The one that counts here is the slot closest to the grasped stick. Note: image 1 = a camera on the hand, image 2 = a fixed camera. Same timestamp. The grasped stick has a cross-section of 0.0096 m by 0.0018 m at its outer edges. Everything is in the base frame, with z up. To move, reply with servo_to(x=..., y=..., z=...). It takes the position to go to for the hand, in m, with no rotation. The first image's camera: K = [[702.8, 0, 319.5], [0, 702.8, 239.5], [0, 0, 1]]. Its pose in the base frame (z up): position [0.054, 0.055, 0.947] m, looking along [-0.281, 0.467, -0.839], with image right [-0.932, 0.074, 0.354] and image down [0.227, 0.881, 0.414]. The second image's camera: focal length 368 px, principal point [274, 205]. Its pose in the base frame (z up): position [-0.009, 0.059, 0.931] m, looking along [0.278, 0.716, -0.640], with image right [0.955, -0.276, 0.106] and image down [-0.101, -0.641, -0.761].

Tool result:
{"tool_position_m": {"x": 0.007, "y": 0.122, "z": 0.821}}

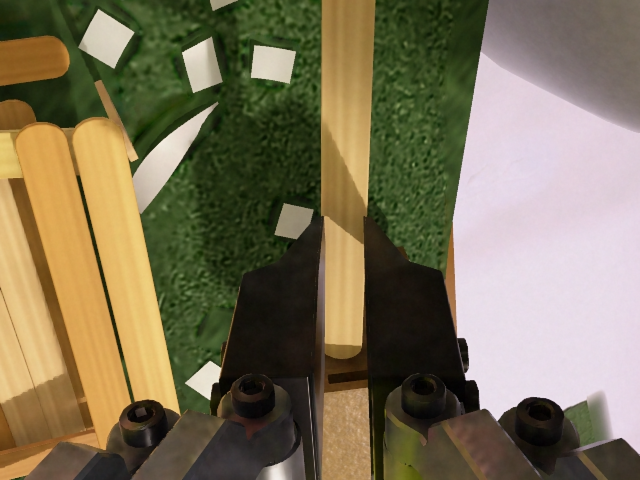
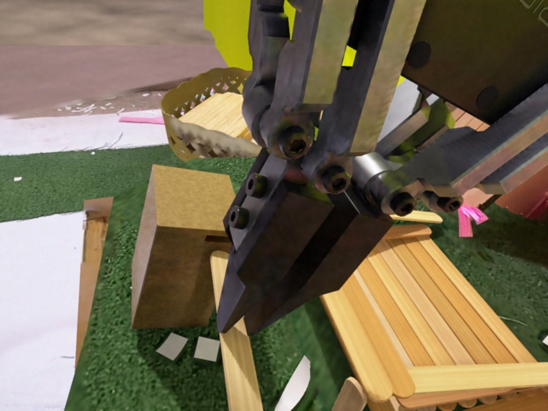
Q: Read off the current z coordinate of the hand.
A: 0.821

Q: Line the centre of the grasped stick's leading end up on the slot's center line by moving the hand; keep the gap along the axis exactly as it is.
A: servo_to(x=0.007, y=0.122, z=0.826)
